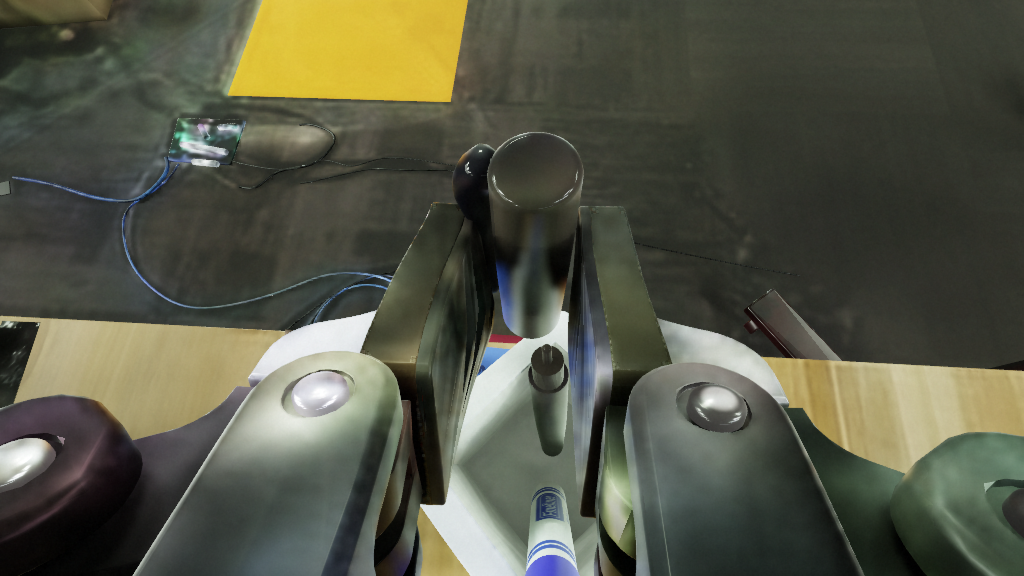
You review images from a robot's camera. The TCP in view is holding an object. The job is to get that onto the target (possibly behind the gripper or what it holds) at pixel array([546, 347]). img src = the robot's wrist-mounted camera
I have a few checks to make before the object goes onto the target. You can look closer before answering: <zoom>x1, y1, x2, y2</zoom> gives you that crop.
<zoom>470, 250, 600, 380</zoom>
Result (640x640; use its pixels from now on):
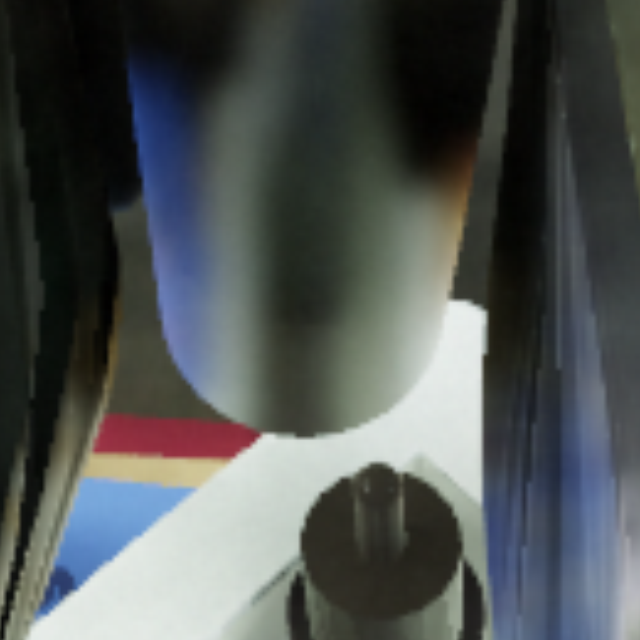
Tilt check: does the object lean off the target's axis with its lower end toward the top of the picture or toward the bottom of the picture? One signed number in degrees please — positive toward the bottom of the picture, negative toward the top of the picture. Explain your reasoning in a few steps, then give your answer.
Lower end at (302, 304)
20 mm back along its center line: (305, 121)
If it were straight, that would be at (298, 130)
The difference has a component of 8.9 px toward the top of the picture
At about 25.62 px/mm, that's 8.9 / 25.62 = 0.3 mm
Its top leans asin(0.3 / 20) = 1° that way, so its lower end points toward the bottom of the picture
So: +1
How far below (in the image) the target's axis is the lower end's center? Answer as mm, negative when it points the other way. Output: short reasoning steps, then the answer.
Lower end at (302, 304), target at (378, 480)
Gap along the axis ≈ 24.5 mm
Pushed straight on, it lands at (306, 447)
Its miss has a component of 33.9 px toward the top of the picture
Scale that way ≈ 18.32 px/mm
Offset = 33.9 / 18.32 = 1.9 mm
So: -1.9
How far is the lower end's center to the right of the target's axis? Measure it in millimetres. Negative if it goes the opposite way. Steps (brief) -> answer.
Lower end at (302, 304), target at (378, 480)
Gap along the axis ≈ 24.5 mm
Pushed straight on, it lands at (306, 447)
Its miss has a component of 70.5 px to the left
Scale that way ≈ 18.82 px/mm
Offset = 70.5 / 18.82 = 3.7 mm
So: -3.7
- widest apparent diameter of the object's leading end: 283 px
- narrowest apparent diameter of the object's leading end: 266 px
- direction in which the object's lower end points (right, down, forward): [0.03, 0.37, 0.93]
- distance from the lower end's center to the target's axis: 4.2 mm
